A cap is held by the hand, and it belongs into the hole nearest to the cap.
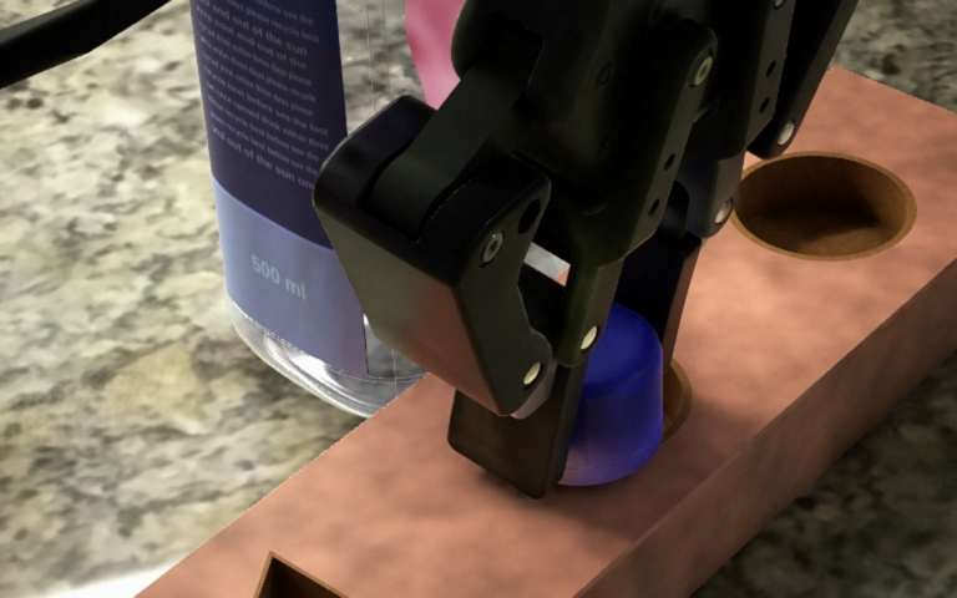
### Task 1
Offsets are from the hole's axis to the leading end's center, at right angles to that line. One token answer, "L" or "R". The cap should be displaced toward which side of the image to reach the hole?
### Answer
R
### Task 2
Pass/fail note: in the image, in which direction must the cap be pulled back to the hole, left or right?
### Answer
Right
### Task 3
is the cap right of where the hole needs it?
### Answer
no
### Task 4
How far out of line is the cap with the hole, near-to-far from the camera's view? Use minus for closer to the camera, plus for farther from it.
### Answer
-12 mm
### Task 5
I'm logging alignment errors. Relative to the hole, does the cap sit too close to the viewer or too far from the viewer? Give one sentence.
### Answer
It sits too close to the viewer.
